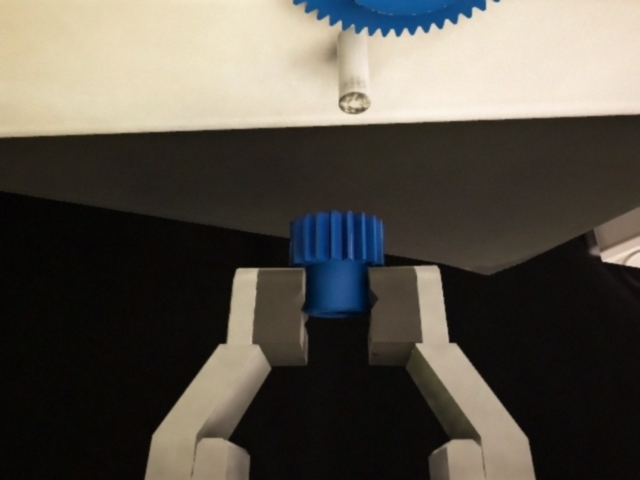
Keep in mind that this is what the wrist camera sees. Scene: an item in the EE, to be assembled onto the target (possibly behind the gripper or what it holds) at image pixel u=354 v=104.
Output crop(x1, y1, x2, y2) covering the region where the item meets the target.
crop(150, 30, 520, 400)
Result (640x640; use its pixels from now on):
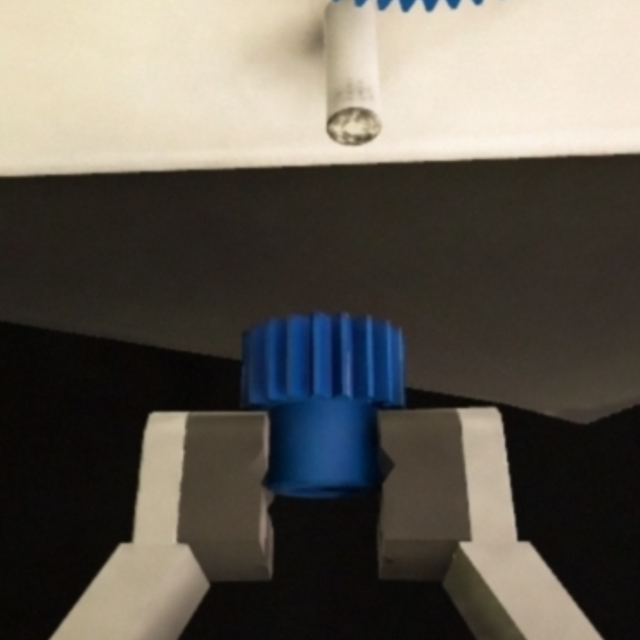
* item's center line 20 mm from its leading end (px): [323, 485]
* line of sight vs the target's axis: 50 degrees
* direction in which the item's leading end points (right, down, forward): [0.00, -0.96, 0.27]
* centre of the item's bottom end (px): [322, 337]
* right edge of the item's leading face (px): [403, 335]
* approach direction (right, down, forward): [0.00, -0.91, 0.42]
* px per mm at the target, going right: 7.2
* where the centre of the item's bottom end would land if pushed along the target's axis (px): [319, 171]
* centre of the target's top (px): [353, 129]

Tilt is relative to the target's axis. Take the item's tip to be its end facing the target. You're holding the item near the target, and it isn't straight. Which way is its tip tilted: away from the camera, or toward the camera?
toward

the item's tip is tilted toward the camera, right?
yes

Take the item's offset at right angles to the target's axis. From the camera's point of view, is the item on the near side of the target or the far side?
The far side.

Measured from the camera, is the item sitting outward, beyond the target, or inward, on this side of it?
Outward
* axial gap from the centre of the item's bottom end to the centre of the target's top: 27.7 mm
